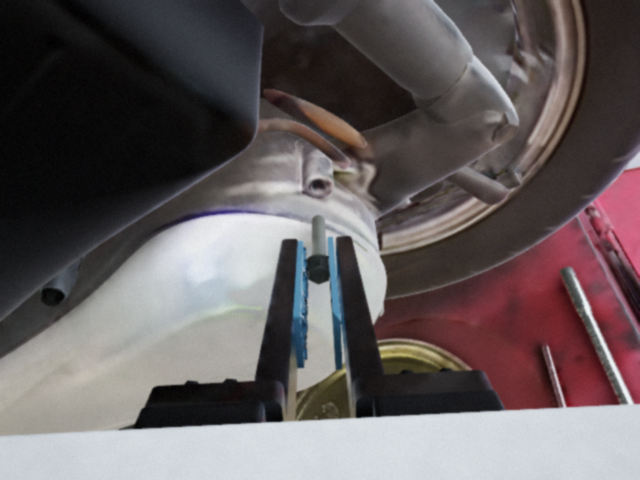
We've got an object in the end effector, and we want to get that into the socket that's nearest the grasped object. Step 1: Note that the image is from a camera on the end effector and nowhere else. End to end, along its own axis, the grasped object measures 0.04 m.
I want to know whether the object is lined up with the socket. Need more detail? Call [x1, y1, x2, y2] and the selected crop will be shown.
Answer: [240, 140, 380, 280]
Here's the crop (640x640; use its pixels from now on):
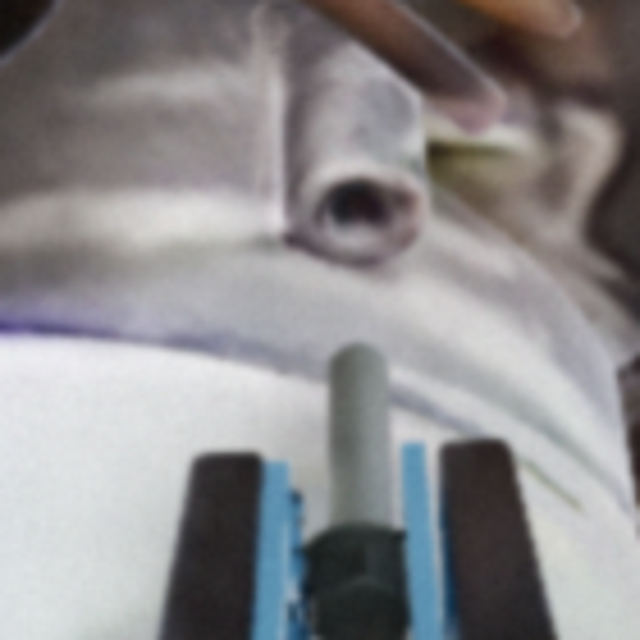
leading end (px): (358, 365)
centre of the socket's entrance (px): (356, 217)
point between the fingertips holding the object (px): (356, 553)
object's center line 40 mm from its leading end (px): (361, 622)
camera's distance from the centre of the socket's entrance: 23.1 cm
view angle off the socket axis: 43°
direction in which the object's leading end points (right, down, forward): [-0.01, -0.57, 0.82]
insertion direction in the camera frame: [-0.03, -0.75, 0.66]
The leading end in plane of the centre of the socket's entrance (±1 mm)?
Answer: no
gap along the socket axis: 17.9 mm
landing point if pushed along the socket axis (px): (354, 240)
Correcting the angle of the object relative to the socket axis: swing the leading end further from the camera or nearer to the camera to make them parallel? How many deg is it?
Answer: nearer, 14°
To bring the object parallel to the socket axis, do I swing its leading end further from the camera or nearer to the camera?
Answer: nearer
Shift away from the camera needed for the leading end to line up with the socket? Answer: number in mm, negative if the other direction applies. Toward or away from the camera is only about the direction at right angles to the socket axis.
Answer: -3.1
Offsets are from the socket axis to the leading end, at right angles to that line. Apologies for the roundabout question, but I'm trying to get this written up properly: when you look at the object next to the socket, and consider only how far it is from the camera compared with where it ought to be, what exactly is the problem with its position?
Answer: It's too far from the camera
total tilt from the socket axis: 14°
